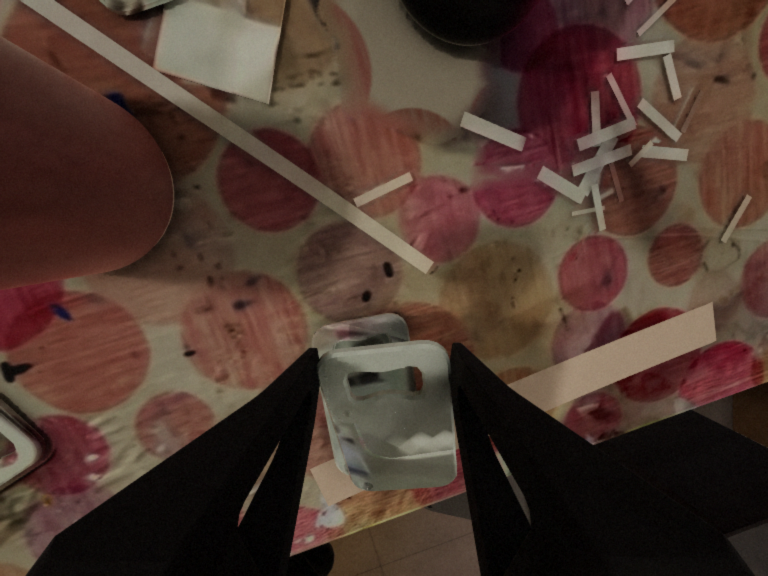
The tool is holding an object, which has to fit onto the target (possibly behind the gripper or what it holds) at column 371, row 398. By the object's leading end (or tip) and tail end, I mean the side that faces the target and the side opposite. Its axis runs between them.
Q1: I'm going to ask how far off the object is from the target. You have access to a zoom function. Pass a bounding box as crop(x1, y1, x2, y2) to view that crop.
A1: crop(190, 166, 600, 576)
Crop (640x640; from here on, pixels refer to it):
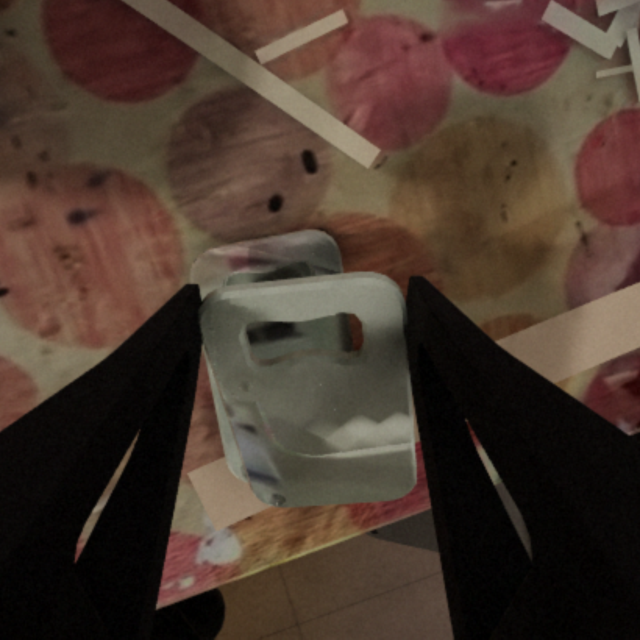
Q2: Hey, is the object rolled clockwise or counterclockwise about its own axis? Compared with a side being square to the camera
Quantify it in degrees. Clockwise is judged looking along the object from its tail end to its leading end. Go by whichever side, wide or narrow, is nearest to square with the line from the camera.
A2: counterclockwise, 7°
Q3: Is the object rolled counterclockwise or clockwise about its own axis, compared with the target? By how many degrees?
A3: counterclockwise, 1°
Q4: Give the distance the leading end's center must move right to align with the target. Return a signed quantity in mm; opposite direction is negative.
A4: -7.4
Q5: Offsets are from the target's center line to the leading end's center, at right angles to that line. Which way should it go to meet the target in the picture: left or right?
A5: Left
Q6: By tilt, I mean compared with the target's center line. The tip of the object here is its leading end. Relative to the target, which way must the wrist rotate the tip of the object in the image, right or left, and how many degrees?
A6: Left, 13 degrees
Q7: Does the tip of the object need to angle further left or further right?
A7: Further left
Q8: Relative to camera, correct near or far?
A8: Far
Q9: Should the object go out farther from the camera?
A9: Yes
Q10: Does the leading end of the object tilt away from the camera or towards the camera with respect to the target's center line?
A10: towards
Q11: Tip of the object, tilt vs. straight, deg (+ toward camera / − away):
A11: 16°
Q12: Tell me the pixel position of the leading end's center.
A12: [318, 399]
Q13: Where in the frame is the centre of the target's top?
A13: [283, 362]
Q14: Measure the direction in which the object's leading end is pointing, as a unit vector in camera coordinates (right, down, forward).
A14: [0.02, -0.47, 0.88]
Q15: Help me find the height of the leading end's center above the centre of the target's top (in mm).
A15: 31.2 mm
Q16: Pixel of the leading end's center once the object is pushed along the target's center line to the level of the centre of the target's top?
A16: [301, 344]
